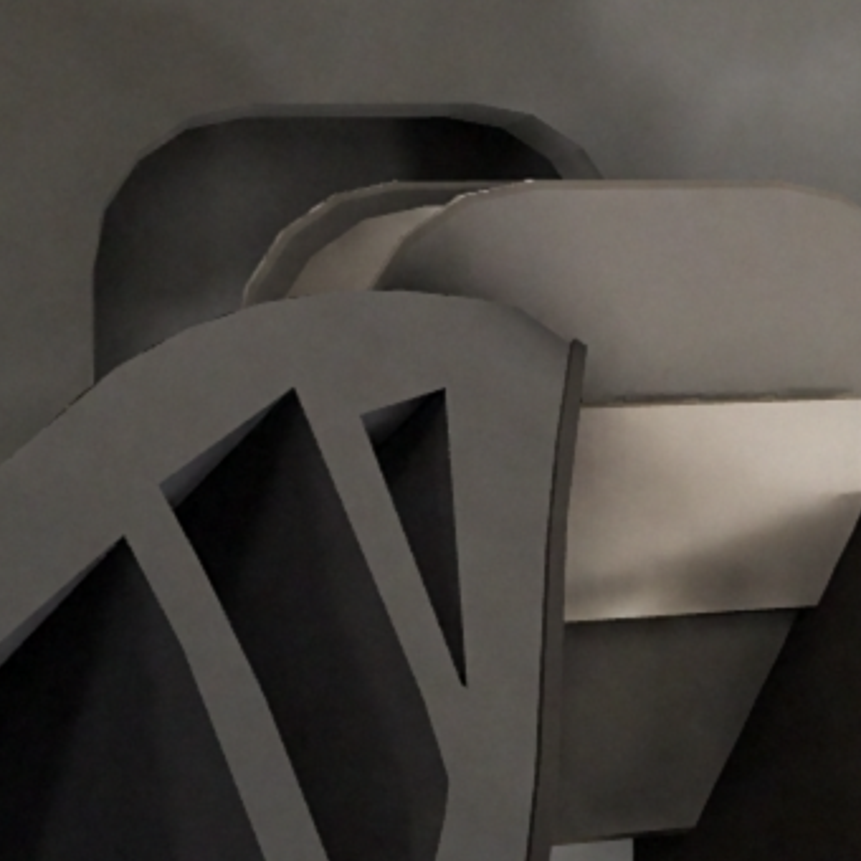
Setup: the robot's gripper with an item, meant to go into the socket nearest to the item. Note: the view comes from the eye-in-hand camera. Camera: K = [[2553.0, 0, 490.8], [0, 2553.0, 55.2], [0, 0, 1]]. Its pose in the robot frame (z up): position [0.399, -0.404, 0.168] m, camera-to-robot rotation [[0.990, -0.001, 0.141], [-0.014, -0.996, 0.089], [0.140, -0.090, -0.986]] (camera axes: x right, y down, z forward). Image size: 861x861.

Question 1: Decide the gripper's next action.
Swing the item's back end 11° to the left and 2° toward the top of the picture, pivoting on its leading end. Shift the item 4 mm to the left and 3 mm toward the top of the picture. Then slide it straight in.

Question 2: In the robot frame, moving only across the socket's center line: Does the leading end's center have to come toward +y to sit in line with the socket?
yes

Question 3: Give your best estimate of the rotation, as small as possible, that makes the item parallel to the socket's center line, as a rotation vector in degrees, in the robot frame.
[-2, -11, 0]

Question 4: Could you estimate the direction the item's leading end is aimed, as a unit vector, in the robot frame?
[-0.20, 0.04, -0.98]
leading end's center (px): (500, 458)
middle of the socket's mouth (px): (365, 374)
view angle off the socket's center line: 6°
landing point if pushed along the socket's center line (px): (439, 430)
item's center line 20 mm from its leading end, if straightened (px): (570, 490)
